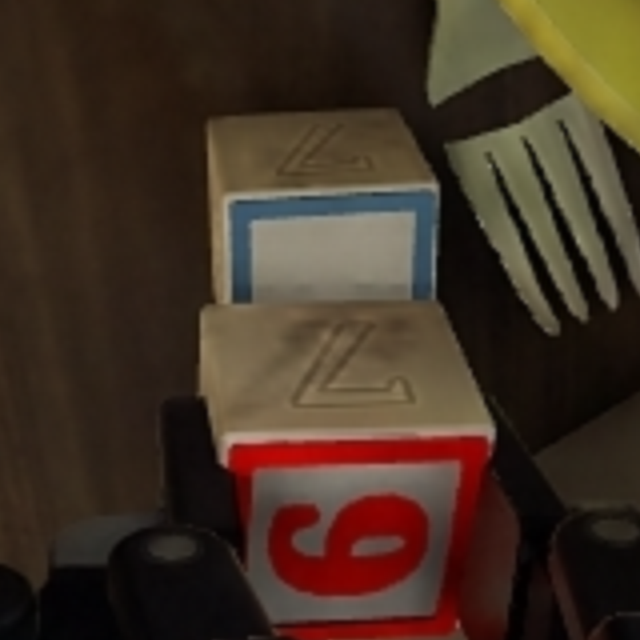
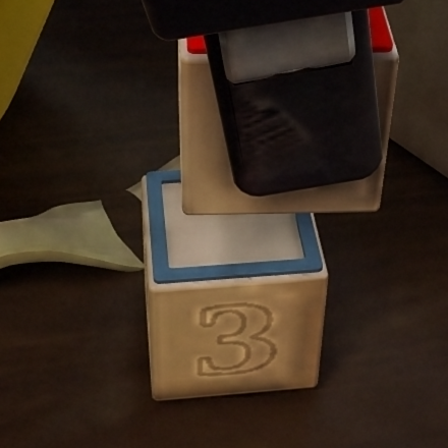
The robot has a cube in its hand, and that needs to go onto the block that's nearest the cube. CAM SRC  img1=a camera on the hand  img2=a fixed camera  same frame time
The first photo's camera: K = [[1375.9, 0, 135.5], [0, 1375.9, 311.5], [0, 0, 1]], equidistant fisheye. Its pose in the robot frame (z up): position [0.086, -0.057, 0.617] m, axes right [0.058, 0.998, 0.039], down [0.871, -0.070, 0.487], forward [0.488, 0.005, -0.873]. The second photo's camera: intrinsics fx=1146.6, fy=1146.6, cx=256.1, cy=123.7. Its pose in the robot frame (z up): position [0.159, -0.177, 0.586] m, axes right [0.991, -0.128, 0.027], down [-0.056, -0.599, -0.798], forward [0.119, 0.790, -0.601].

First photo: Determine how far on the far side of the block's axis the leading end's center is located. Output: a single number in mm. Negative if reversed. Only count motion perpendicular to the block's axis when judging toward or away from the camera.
+4

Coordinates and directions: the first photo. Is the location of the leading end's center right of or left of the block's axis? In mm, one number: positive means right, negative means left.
-7

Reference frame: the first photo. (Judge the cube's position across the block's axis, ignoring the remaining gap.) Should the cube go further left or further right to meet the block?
right

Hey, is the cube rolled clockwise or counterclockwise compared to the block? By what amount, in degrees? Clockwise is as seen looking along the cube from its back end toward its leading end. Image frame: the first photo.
clockwise, 3.3°

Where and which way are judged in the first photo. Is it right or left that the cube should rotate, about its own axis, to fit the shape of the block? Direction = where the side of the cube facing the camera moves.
left
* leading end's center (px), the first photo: (313, 401)
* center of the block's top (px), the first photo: (333, 290)
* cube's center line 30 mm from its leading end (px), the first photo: (351, 547)
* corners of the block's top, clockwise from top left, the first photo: (228, 203), (437, 190), (428, 371), (233, 385)
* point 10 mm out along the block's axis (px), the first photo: (345, 326)
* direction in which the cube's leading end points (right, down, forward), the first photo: [-0.03, -0.49, 0.87]
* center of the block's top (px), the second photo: (230, 217)
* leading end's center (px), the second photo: (273, 154)
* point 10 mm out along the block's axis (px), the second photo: (231, 173)
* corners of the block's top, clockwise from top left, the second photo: (144, 170), (298, 161), (325, 268), (153, 281)
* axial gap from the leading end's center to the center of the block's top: 18 mm
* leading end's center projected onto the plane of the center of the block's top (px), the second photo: (269, 236)
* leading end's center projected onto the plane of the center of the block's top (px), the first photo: (294, 331)
